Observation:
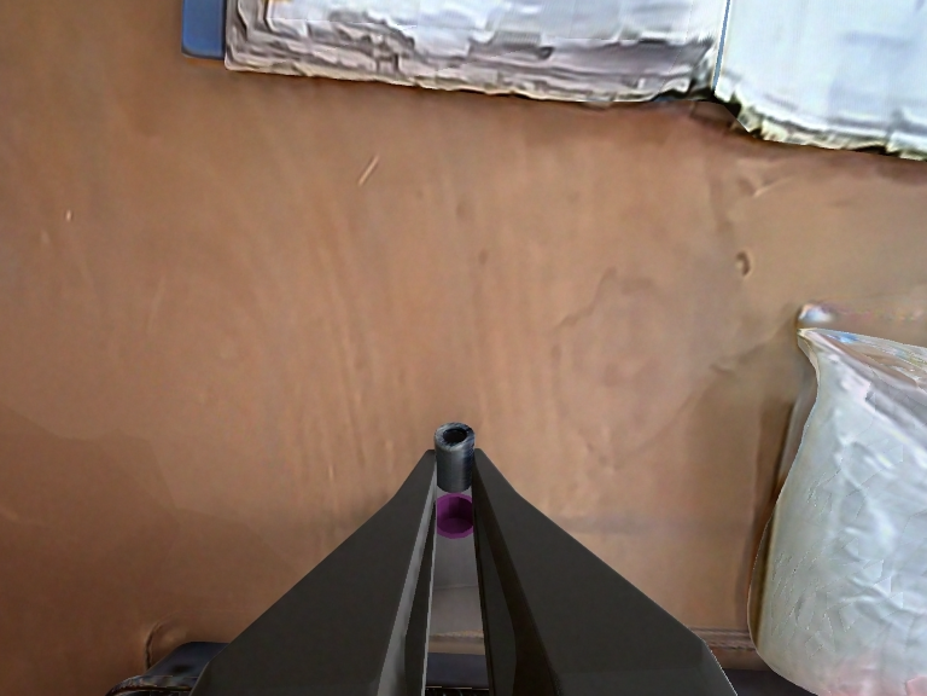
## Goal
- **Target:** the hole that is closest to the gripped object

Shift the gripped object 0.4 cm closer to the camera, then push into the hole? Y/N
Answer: No. That move goes the wrong way. Tilt the gripped object's rear end 3 degrees farther from the camera, pivoting on its leading end. Shift the gripped object 0.4 cm farther from the camera. Then slide it straight in.

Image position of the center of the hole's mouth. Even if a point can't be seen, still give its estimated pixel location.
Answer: (455, 514)

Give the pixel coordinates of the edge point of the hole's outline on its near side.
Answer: (455, 533)

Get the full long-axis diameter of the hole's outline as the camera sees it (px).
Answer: 45 px

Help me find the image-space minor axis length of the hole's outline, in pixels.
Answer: 37 px

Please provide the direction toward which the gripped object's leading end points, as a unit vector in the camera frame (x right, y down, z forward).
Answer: [-0.02, 0.90, 0.44]

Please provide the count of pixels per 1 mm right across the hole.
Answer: 2.7

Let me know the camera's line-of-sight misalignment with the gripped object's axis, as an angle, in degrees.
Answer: 43 degrees

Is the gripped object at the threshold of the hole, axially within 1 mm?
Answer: no

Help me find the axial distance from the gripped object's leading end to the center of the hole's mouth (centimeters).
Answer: 2.0 cm

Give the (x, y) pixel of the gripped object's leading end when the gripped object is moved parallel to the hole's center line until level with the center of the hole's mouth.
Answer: (454, 523)

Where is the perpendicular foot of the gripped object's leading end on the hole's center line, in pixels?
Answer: (455, 470)
